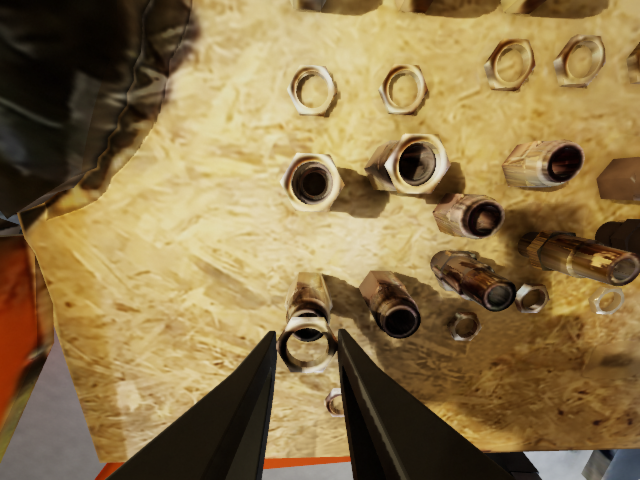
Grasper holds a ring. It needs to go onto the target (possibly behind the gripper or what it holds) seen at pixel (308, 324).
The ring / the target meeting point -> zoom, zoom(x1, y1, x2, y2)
zoom(260, 280, 360, 380)
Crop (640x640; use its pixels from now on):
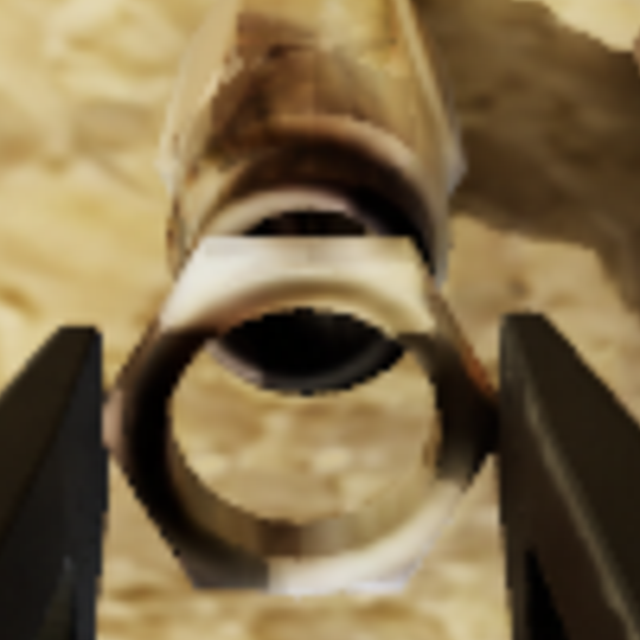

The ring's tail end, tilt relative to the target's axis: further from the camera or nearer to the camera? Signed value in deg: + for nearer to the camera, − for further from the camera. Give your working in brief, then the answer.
If it were straight, the ring would be seen about 38° from end-on
It's seen about 32° from end-on
Its tail end leans 38 - 32 = 6° nearer to the camera, so its leading end points further from the camera
=> +6

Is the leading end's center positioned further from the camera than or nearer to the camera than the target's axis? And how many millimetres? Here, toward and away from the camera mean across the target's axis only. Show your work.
Leading end at (303, 401), target at (308, 287)
Gap along the axis ≈ 16.4 mm
Pushed straight on, it lands at (306, 270)
Its miss has a component of 17.2 px nearer to the camera
Scale that way ≈ 10.62 px/mm
Offset = 17.2 / 10.62 = 1.6 mm
=> 1.6 mm nearer

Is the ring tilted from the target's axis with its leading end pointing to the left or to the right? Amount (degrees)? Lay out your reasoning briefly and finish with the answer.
Leading end at (303, 401)
10 mm back along its center line: (302, 490)
If it were straight, that would be at (300, 503)
The difference has a component of 1.7 px to the right
At about 15.2 px/mm, that's 1.7 / 15.2 = 0.1 mm
Its tail end leans asin(0.1 / 10) = 1° that way, so its leading end points to the left
=> 1 deg left
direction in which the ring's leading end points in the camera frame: [-0.05, -0.14, 0.99]
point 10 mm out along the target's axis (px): (306, 364)
